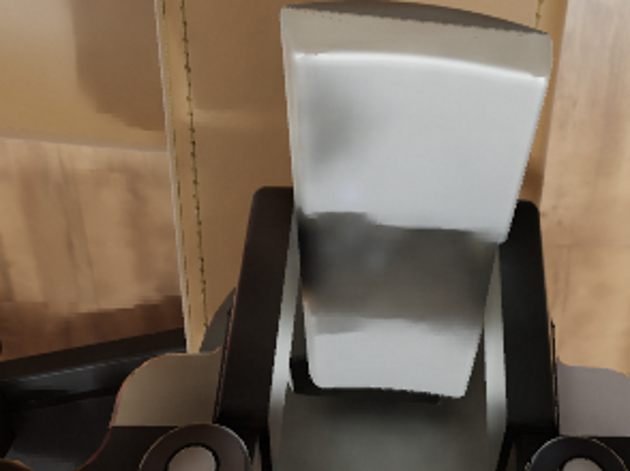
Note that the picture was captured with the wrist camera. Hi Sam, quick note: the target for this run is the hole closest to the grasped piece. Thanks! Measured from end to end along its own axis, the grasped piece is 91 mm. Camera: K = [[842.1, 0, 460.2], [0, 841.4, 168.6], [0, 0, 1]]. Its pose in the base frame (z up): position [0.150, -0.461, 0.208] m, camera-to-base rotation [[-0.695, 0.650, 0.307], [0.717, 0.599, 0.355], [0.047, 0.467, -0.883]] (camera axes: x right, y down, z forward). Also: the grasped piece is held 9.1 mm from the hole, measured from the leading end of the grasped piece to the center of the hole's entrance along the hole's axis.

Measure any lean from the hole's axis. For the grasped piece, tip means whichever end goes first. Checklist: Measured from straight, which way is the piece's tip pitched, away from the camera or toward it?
The tip is pitched 4° toward the camera.
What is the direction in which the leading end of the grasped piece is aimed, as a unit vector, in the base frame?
[0.71, 0.57, -0.41]
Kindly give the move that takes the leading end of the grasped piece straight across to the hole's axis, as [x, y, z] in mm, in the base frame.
[1.4, -4.5, -3.4]
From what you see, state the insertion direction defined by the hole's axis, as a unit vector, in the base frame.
[0.69, 0.56, -0.47]
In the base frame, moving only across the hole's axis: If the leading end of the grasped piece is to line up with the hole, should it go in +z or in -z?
-z
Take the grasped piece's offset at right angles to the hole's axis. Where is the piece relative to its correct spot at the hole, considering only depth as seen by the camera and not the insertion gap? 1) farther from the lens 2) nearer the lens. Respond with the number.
2
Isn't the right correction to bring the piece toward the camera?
No
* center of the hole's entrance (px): [367, 372]
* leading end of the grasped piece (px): [388, 374]
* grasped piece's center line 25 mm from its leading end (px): [394, 313]
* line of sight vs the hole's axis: 21 degrees
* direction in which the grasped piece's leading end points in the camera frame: [-0.10, 0.62, 0.78]
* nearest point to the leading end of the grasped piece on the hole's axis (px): [367, 355]
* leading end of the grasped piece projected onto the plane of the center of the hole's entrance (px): [387, 391]
